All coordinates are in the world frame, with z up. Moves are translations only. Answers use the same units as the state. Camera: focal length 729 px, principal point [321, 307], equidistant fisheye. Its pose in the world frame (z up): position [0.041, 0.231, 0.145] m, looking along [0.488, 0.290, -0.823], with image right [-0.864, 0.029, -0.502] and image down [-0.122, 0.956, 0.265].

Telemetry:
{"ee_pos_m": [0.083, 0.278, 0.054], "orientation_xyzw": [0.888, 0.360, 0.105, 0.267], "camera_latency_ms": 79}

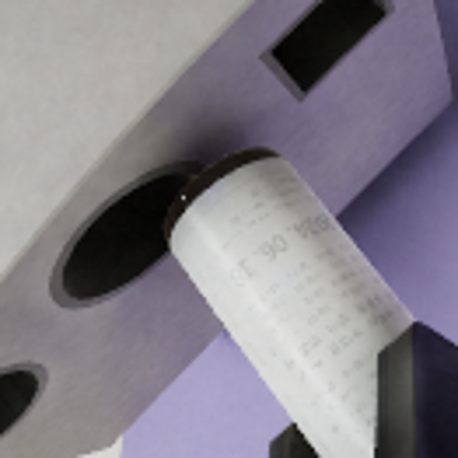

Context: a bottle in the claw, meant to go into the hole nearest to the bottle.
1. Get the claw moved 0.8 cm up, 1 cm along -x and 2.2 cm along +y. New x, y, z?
[0.073, 0.300, 0.062]
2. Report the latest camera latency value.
79 ms
